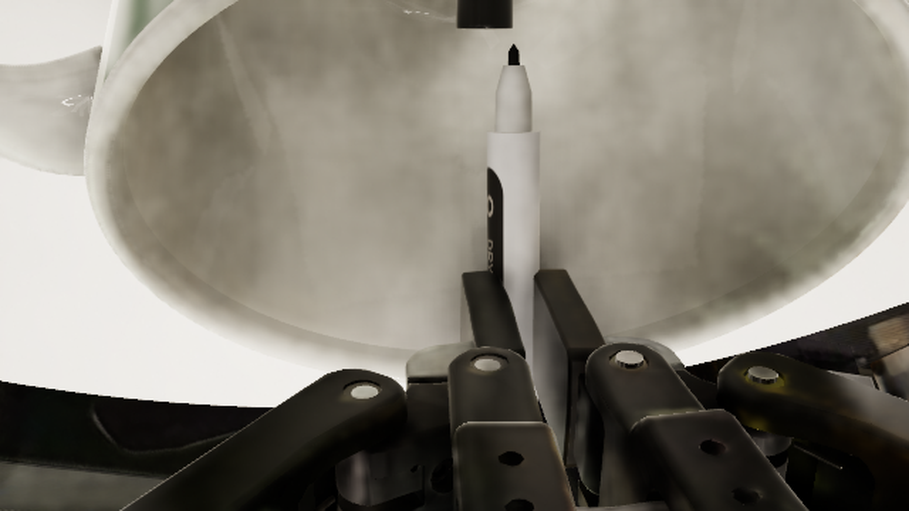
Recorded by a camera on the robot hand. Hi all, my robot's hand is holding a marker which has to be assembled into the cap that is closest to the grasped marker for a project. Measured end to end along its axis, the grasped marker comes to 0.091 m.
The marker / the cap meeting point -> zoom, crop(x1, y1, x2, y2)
crop(450, 10, 660, 220)
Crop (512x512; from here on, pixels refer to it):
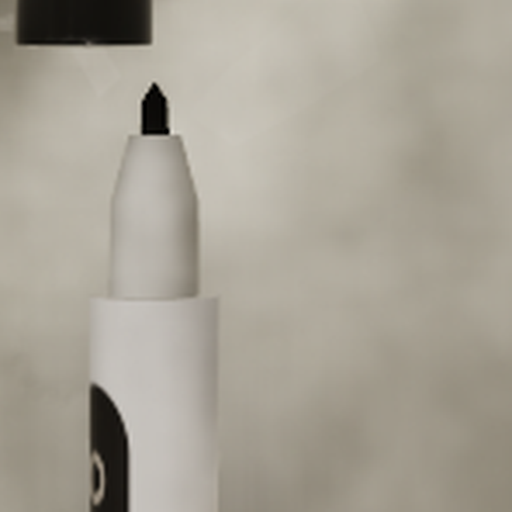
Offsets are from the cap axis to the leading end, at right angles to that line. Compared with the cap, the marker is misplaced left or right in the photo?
Right
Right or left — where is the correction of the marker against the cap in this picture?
Left
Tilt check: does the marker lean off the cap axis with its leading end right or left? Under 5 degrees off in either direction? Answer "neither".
neither
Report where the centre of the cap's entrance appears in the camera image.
[83, 45]
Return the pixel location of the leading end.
[154, 80]
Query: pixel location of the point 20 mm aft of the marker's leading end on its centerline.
[154, 347]
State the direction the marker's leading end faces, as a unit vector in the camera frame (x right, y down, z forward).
[-0.01, -0.98, -0.22]
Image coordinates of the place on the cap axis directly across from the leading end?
[83, 80]
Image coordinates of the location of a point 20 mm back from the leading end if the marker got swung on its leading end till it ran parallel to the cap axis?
[151, 347]
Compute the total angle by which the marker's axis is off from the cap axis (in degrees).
1 degree
